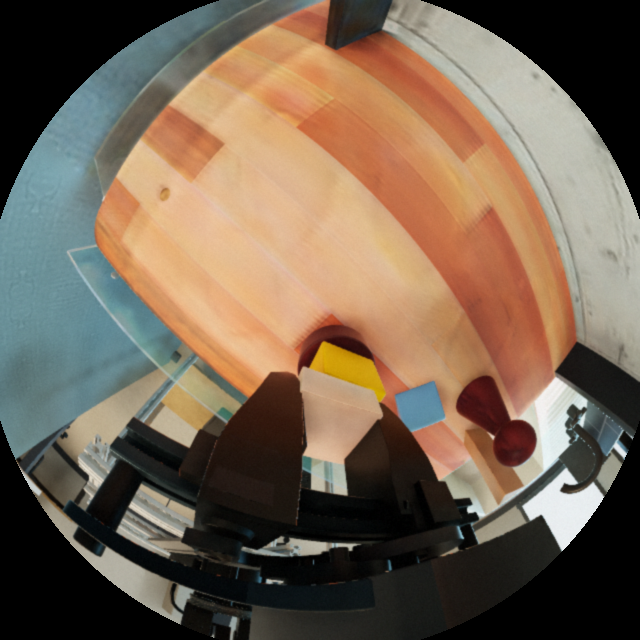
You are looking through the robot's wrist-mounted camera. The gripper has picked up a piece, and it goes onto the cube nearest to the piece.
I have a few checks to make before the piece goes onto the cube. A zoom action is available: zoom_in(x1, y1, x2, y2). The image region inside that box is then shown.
zoom_in(200, 270, 440, 510)
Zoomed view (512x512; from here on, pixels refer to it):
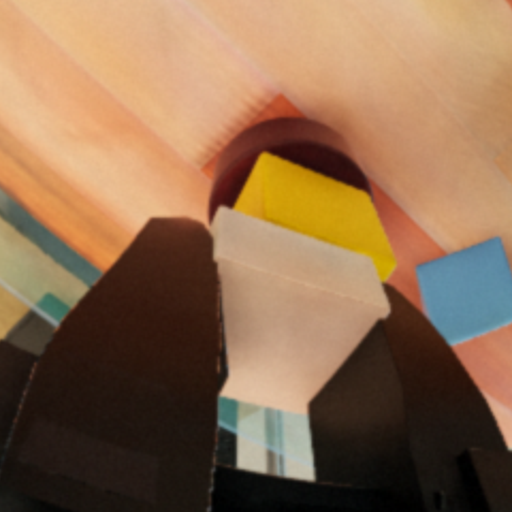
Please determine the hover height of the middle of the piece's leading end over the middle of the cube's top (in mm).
5 mm
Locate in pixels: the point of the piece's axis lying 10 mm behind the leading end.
(267, 331)
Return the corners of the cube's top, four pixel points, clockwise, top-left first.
(264, 215), (401, 263), (329, 358), (204, 323)
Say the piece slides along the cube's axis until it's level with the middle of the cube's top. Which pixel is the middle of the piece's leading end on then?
(264, 275)
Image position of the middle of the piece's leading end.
(264, 293)
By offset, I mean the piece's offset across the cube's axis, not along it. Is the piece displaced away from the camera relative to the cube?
No
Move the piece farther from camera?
Yes
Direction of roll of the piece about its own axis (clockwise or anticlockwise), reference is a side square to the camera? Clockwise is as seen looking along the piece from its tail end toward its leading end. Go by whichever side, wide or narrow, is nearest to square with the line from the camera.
clockwise
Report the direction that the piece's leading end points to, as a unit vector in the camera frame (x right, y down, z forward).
[-0.02, -0.31, 0.95]
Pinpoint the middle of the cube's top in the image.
(301, 296)
